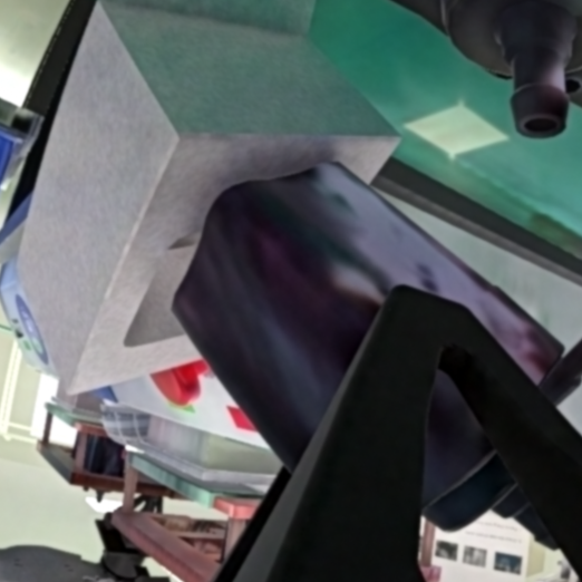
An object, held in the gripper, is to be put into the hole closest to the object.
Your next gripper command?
Swing the object's rear end 7.0° left, pivoting on its leading end. Turn it 3.5° clockwise, as seen from its rear end. Shift the object 13 mm left and 19 mm farther from the camera. Then guide it straight in.

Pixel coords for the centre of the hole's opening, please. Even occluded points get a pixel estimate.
(218, 284)

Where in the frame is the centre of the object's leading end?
(255, 235)

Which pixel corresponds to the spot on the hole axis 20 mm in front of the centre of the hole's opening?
(261, 350)

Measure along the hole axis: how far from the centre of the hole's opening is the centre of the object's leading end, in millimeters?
4 mm

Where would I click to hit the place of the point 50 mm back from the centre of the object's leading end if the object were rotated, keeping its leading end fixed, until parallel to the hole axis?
(397, 427)

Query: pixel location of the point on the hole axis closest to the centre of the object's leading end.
(226, 297)

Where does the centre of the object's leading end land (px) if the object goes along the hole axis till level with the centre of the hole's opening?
(245, 222)
